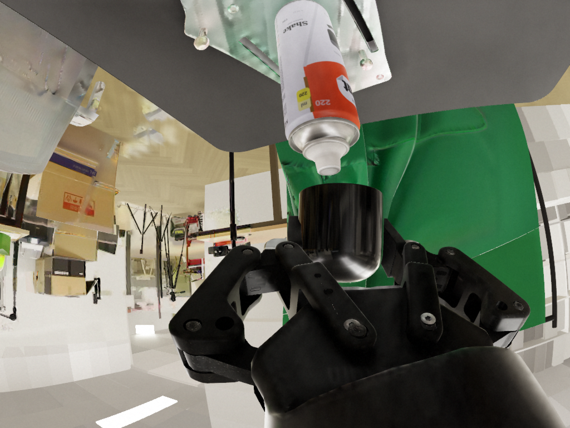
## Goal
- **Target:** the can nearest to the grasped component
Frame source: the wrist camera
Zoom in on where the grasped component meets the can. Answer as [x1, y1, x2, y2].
[240, 120, 400, 280]
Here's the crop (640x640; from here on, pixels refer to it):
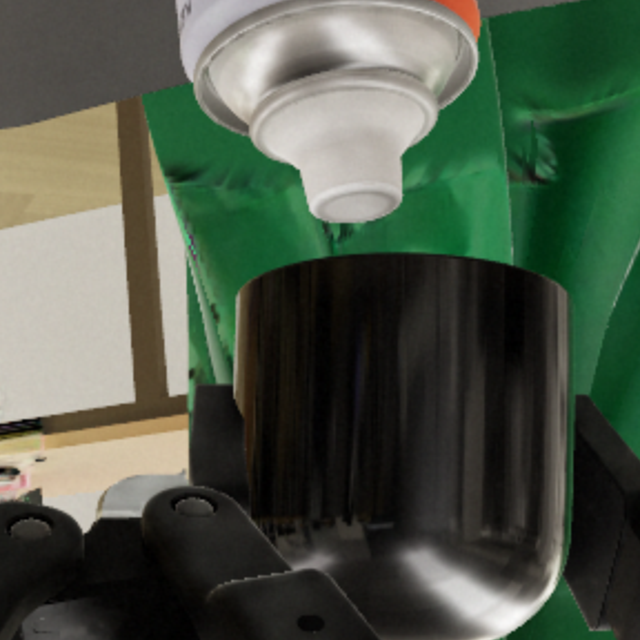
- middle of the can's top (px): (356, 207)
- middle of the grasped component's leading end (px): (405, 306)
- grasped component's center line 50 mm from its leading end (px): (394, 629)
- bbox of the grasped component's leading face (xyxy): [236, 251, 574, 347]
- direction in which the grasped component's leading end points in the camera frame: [0.07, -0.98, 0.20]
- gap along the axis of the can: 1.82 cm
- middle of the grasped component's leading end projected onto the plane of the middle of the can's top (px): (389, 199)
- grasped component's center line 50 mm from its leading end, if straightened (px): (443, 627)
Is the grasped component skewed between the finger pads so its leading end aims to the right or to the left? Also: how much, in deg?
right, 2 deg
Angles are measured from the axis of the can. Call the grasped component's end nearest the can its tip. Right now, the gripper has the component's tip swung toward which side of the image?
Right
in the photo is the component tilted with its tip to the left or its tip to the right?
right
